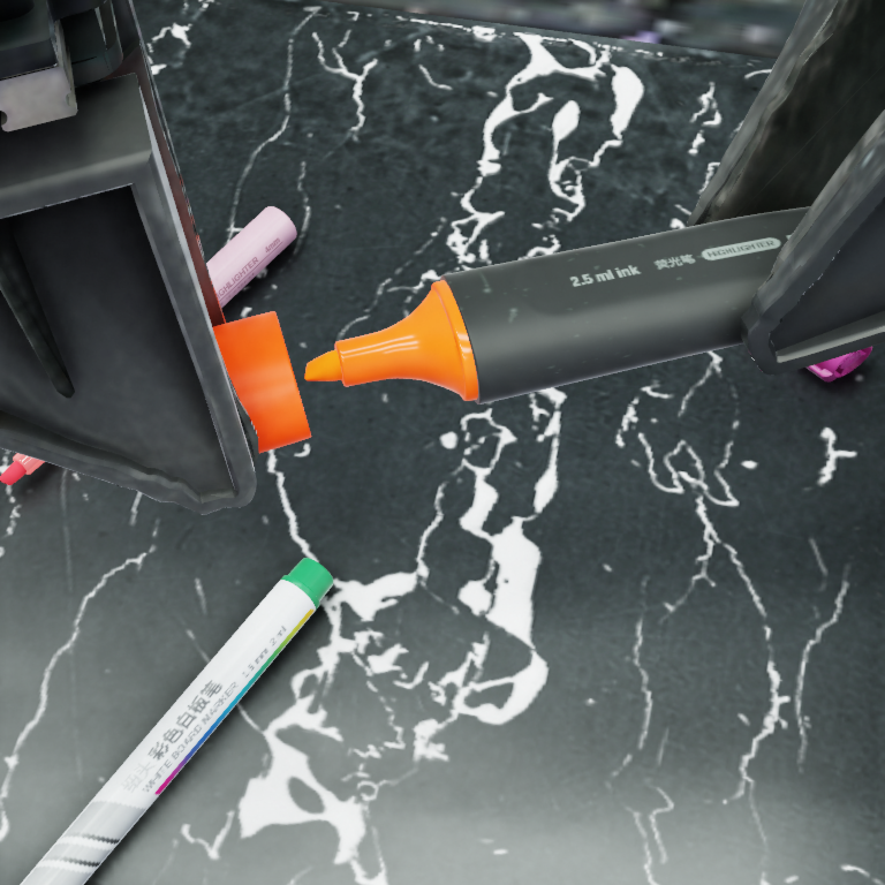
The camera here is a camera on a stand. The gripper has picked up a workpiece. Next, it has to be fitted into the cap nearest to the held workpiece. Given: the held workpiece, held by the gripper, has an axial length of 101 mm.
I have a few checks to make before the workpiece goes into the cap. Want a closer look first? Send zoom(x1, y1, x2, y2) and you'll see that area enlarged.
zoom(240, 270, 480, 510)
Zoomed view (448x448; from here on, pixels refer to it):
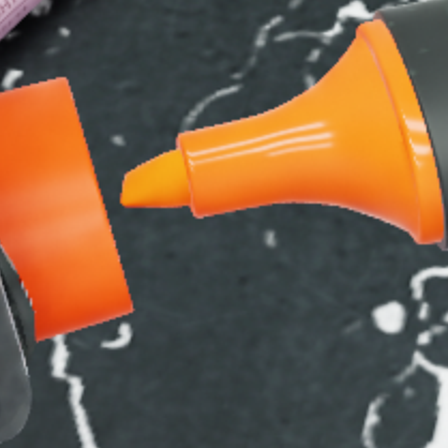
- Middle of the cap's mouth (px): [99, 192]
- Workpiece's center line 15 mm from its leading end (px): [278, 157]
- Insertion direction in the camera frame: [-0.96, 0.27, -0.08]
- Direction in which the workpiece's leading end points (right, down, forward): [-0.97, 0.21, -0.12]
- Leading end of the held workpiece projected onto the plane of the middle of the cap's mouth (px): [100, 196]
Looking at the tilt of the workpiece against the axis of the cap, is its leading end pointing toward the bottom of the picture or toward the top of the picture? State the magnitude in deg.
3° up
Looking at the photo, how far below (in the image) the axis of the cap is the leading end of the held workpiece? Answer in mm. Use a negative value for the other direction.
0.4
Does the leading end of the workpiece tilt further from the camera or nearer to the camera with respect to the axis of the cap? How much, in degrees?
2° nearer
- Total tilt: 4°
